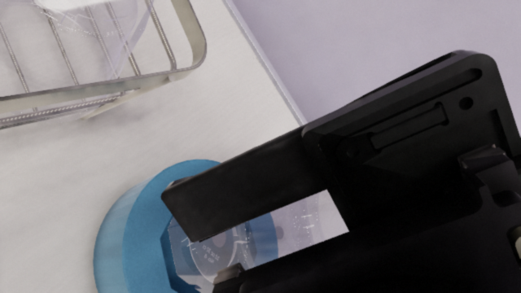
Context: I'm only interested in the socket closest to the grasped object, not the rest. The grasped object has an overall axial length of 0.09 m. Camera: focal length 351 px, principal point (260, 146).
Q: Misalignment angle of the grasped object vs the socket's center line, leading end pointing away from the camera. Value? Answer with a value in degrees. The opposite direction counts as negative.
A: -14
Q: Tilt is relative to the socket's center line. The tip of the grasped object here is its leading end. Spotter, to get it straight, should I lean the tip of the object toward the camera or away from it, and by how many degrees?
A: Away from the camera, 14°
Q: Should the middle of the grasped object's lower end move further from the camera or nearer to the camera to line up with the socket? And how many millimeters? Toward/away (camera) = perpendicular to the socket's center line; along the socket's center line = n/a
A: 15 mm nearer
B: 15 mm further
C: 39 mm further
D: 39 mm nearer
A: B
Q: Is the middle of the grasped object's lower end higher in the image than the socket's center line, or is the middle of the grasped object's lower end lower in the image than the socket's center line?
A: Higher
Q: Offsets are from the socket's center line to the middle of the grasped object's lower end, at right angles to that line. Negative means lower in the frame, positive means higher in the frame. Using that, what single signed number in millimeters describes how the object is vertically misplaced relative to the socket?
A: +5 mm
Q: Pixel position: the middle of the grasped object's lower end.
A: (209, 238)
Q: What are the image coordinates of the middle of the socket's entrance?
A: (213, 246)
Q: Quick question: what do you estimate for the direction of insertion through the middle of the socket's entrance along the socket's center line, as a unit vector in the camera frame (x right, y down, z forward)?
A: [-0.66, 0.30, 0.70]
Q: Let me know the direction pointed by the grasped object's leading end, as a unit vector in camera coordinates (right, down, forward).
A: [-0.81, 0.26, 0.52]
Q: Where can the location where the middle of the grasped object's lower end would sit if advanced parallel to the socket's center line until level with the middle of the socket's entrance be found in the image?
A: (192, 241)
